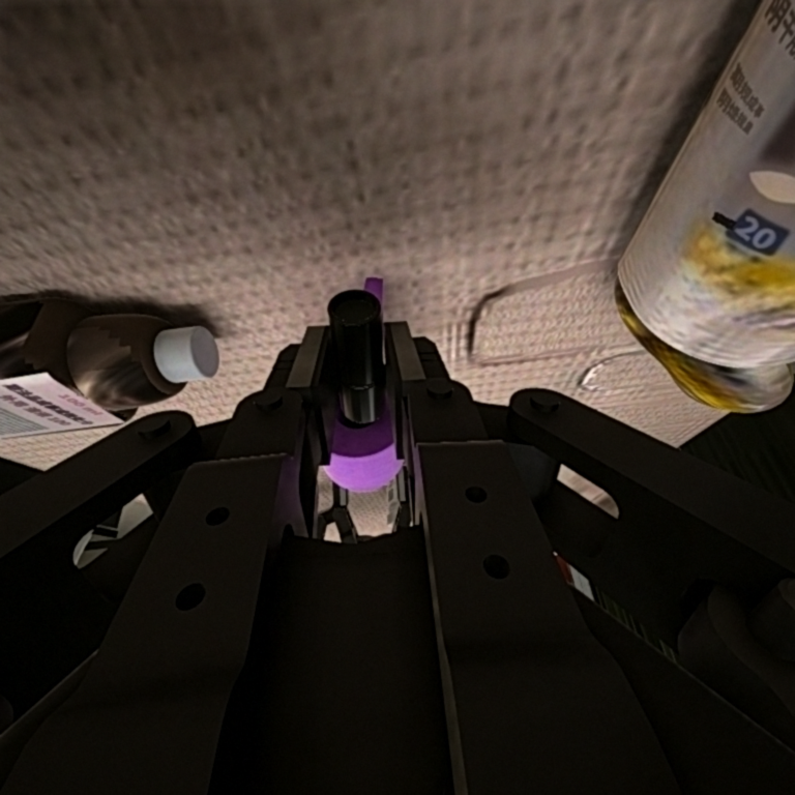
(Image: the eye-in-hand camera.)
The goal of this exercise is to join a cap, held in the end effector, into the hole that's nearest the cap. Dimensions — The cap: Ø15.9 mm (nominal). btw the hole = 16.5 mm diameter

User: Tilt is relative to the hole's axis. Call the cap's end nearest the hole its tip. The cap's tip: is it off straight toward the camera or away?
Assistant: Toward, by 6°.
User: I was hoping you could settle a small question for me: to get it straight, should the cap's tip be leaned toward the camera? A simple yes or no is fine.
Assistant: No
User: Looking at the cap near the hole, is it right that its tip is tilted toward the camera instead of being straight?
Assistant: Yes
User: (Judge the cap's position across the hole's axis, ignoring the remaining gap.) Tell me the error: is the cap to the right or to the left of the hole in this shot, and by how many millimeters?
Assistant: To the right, 2.5 millimeters
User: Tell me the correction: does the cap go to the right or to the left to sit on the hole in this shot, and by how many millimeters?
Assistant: To the left, 2.5 millimeters
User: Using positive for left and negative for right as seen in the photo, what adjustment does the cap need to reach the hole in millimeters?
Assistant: +2.5 mm
